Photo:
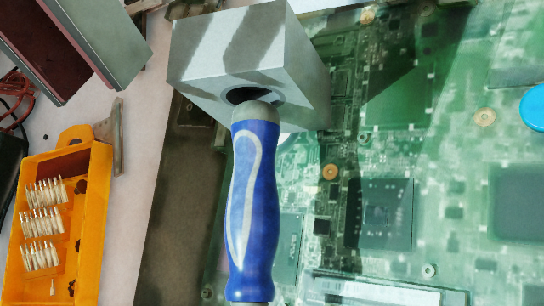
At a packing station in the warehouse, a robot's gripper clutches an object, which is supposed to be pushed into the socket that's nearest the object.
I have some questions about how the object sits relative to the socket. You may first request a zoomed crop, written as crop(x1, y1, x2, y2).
crop(100, 10, 390, 300)
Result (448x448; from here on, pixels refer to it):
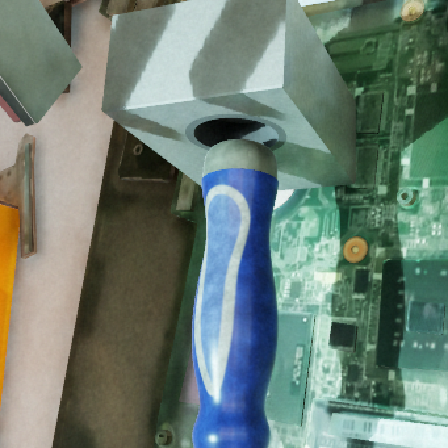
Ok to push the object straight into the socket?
No. Shift the object 1.7 mm to the left and 4.8 mm nearer to the camera. Then push it straight in.
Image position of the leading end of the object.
[241, 145]
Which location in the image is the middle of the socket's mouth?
[236, 136]
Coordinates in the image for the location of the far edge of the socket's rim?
[235, 152]
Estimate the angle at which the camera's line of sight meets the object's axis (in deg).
67
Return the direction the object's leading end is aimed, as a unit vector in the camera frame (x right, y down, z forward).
[0.02, -0.95, 0.30]
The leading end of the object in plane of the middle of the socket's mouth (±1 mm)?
Yes
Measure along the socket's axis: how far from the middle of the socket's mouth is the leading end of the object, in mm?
0.9 mm
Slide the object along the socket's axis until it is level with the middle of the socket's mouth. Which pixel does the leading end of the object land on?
[241, 142]
